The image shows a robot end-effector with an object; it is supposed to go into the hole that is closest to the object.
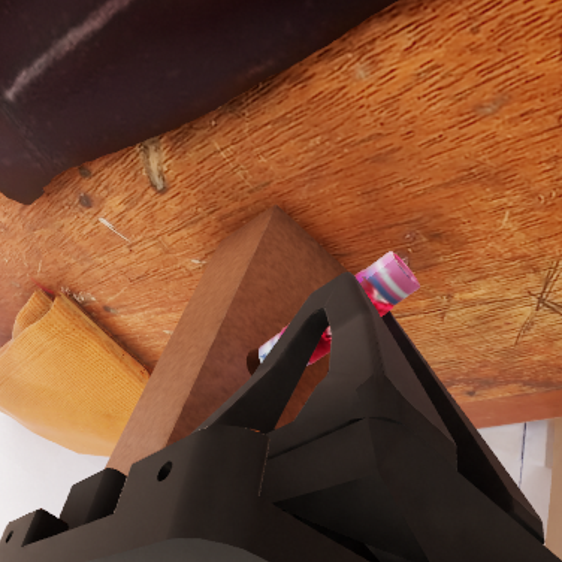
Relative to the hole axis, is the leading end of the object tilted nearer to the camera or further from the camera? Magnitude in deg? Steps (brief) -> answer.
If it were straight, the object would be seen about 43° from end-on
It's seen about 60° from end-on
Its rear end leans 60 - 43 = 17° further from the camera, so its leading end points nearer to the camera
=> 17° nearer

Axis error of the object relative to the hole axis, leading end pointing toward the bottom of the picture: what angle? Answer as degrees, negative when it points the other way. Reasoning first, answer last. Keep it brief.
Leading end at x=272, y=363
50 mm back along its center line: x=406, y=268
If it were straight, that would be at x=404, y=314
The difference has a component of 44.1 px toward the top of the picture
At about 3.95 px/mm, that's 44.1 / 3.95 = 11.2 mm
Its rear end leans asin(11.2 / 50) = 13° that way, so its leading end points toward the bottom of the picture
=> +13

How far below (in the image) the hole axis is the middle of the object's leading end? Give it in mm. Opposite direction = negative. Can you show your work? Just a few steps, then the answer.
Leading end at x=272, y=363, hole at x=265, y=368
Gap along the axis ≈ 4.1 mm
Pushed straight in, it lands at x=264, y=366
Its miss has a component of 2.1 px toward the top of the picture
Scale that way ≈ 3.27 px/mm
Offset = 2.1 / 3.27 = 0.6 mm
=> -0.6

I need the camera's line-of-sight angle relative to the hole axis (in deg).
42

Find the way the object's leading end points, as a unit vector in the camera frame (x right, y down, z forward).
[-0.70, 0.56, 0.44]
